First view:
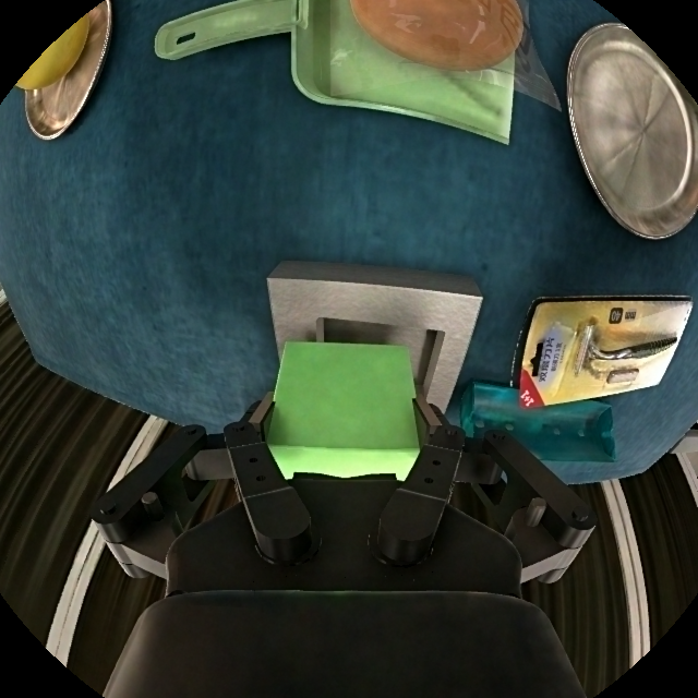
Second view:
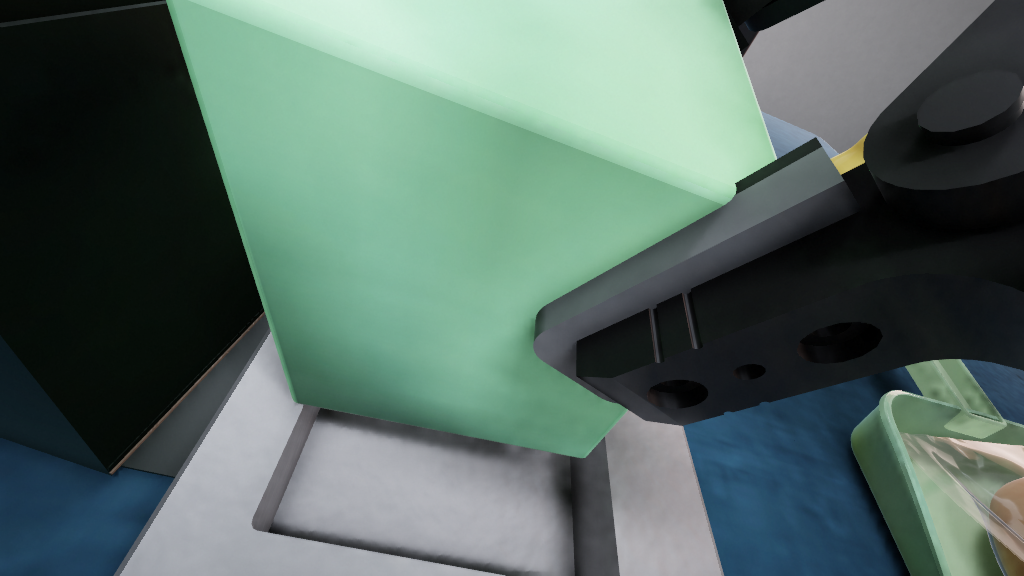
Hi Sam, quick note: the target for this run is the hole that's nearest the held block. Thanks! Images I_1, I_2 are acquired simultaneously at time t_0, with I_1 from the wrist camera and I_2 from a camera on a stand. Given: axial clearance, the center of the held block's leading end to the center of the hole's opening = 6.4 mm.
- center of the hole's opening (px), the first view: (376, 366)
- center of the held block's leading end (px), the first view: (345, 376)
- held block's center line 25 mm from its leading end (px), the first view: (343, 408)
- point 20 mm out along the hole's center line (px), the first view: (373, 389)
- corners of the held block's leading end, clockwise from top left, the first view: (284, 339), (408, 344), (394, 405), (296, 400)
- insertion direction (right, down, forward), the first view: [0.14, -0.62, 0.77]
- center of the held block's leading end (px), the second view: (468, 303)
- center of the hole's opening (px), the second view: (472, 382)
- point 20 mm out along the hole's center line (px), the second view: (499, 327)
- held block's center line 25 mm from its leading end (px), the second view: (485, 228)
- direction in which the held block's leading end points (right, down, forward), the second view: [-0.22, 0.66, 0.71]
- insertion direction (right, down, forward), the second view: [-0.32, 0.71, 0.63]
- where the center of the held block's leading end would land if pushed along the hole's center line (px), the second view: (461, 320)
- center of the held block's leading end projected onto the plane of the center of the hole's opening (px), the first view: (346, 369)
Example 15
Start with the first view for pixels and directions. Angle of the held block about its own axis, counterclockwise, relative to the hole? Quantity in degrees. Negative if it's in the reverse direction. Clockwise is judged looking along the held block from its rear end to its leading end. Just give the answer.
-1
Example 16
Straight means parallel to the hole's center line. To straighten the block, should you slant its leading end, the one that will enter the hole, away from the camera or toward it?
away
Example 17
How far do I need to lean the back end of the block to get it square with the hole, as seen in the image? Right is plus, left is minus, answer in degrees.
-6°
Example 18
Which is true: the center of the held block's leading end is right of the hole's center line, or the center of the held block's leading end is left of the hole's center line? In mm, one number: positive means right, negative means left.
-18
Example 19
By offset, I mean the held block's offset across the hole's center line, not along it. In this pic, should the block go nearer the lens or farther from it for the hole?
Nearer
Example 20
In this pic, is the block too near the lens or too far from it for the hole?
Too far
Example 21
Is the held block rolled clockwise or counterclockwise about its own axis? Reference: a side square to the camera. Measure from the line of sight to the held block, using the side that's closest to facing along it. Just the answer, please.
counterclockwise
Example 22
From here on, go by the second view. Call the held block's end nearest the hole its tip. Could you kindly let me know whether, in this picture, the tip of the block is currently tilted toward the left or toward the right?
The tip is tilted toward the right.
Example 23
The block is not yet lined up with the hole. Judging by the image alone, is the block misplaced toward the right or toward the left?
Toward the left
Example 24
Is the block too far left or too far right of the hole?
left
